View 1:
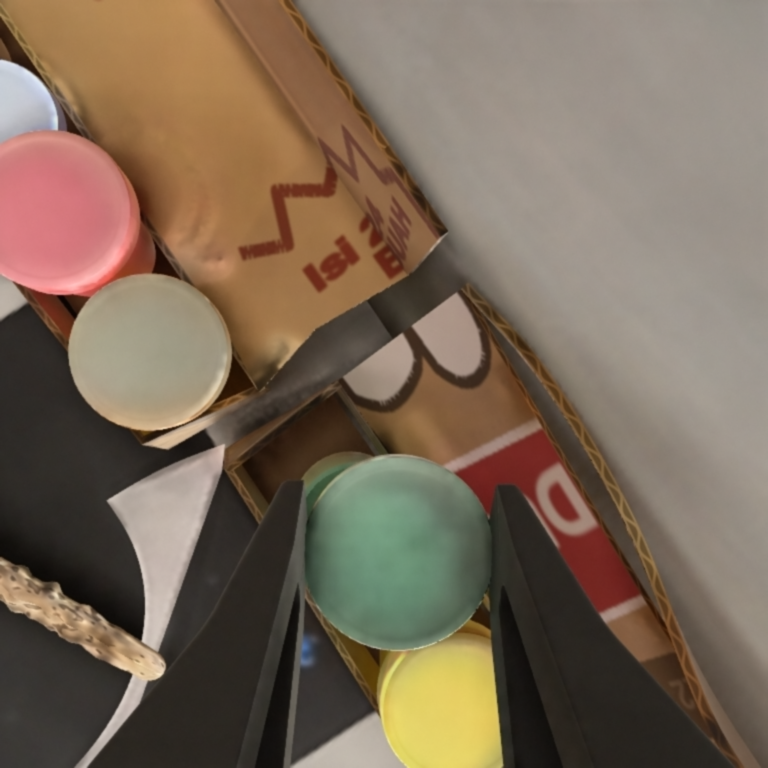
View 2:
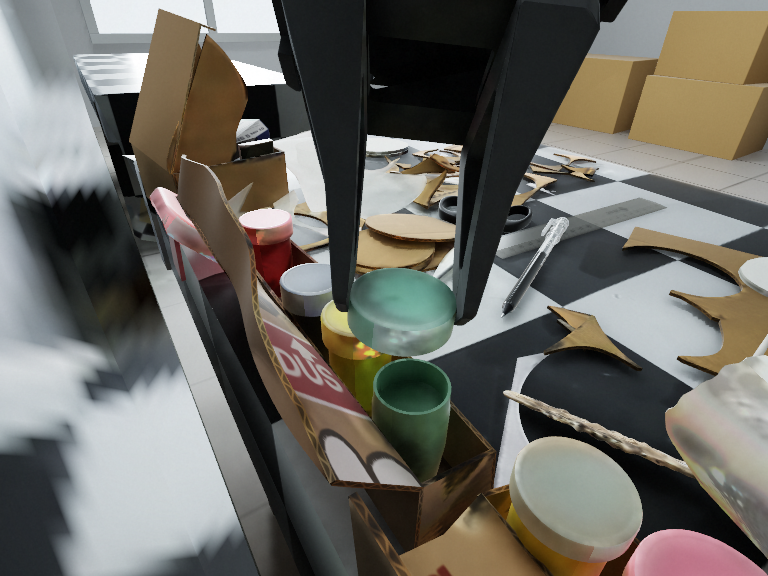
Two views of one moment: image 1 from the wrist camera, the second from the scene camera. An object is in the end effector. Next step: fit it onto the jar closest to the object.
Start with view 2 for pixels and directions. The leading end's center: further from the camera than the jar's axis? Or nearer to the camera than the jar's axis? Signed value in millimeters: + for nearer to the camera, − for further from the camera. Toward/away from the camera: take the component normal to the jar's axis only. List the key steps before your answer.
Leading end at [399, 320], jar at [412, 384]
Gap along the axis ≈ 25.9 mm
Pushed straight on, it lands at [397, 385]
Its miss has a component of 2.1 px nearer to the camera
Scale that way ≈ 2.23 px/mm
Offset = 2.1 / 2.23 = 0.9 mm
=> 0.9
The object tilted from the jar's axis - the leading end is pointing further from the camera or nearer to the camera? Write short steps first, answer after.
If it were straight, the object would be seen about 54° from end-on
It's seen about 52° from end-on
Its rear end leans 54 - 52 = 2° nearer to the camera, so its leading end points further from the camera
=> Further
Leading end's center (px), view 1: [396, 545]
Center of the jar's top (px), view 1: [357, 525]
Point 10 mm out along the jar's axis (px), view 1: [360, 533]
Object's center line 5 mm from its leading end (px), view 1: [397, 549]
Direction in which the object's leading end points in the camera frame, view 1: [-0.03, 0.05, 1.00]
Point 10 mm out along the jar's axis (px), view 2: [413, 361]
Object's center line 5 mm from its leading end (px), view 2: [401, 306]
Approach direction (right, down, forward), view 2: [-0.01, 0.85, 0.53]
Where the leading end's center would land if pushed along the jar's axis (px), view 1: [381, 521]
